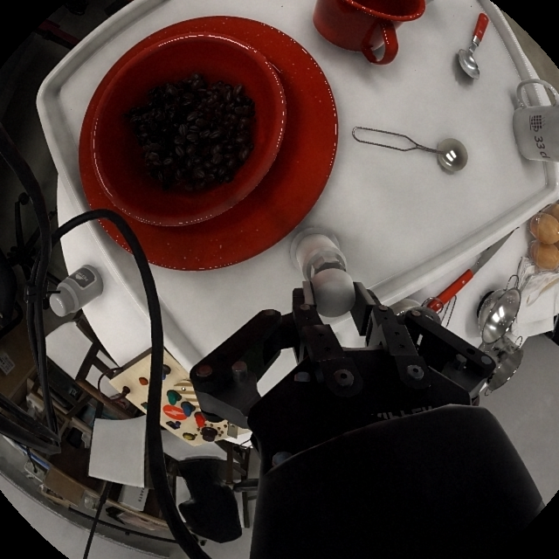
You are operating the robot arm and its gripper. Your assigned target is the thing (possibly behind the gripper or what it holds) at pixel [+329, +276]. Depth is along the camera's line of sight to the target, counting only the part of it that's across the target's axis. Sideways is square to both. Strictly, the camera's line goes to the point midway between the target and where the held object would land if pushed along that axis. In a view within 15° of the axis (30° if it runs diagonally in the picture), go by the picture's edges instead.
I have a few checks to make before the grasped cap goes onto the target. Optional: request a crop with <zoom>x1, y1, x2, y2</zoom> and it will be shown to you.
<zoom>290, 230, 390, 330</zoom>
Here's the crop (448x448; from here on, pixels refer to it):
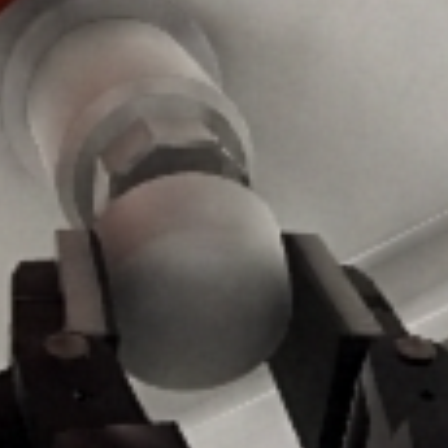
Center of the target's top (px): (178,207)
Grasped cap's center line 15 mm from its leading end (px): (196,319)
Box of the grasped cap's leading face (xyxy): [82, 173, 282, 341]
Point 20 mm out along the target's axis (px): (207,257)
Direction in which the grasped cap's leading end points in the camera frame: [0.04, -0.53, 0.85]
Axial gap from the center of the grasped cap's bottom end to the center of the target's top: 13.5 mm
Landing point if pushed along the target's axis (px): (165,228)
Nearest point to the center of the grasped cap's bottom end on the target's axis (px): (197,239)
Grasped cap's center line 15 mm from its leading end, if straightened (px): (206,305)
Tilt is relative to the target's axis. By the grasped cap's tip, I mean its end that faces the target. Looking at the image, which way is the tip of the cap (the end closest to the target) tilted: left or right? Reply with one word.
right
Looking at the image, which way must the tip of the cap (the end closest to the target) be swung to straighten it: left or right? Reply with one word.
left
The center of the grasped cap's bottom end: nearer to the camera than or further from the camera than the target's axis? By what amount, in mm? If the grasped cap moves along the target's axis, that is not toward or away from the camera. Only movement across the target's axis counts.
Further, 2.1 mm
